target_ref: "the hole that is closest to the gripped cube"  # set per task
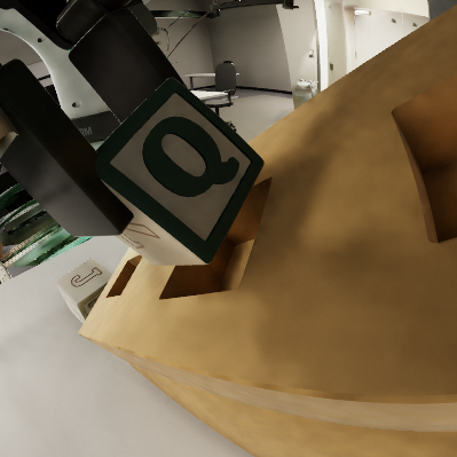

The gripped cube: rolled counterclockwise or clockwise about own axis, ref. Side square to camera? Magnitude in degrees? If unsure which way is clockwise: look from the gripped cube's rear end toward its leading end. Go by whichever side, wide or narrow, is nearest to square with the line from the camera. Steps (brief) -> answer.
Across its leading end, its midline runs from (177, 267) to (231, 178)
Square to the camera, that would run from (169, 262) to (244, 175)
So it's rolled about 28° counterclockwise
=> Counterclockwise, 28°

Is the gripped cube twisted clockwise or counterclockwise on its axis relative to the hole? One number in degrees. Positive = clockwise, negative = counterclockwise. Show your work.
Across its leading end, its midline runs from (177, 267) to (231, 178)
Matched to the hole, that would run from (183, 266) to (225, 181)
So it's rolled about 11° clockwise
=> +11

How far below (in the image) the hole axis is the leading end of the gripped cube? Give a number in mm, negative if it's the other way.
-3.4

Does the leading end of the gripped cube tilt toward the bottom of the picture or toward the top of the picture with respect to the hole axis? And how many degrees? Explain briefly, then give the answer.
Leading end at (207, 218)
30 mm back along its center line: (115, 142)
If it were straight, that would be at (113, 144)
The difference has a component of 2.9 px toward the top of the picture
At about 4.14 px/mm, that's 2.9 / 4.14 = 0.7 mm
Its rear end leans asin(0.7 / 30) = 1° that way, so its leading end points toward the bottom of the picture
=> Down, 1°

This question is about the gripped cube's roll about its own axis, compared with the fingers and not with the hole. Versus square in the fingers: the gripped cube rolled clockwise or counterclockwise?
Clockwise

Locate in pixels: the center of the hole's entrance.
(213, 241)

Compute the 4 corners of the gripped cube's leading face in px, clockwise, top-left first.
(204, 191), (267, 161), (210, 267), (154, 267)

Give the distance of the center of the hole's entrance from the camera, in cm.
7.3 cm

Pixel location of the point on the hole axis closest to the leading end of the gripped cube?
(198, 229)

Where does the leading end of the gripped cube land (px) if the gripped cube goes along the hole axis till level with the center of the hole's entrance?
(221, 231)

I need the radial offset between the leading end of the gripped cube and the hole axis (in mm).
3.4 mm
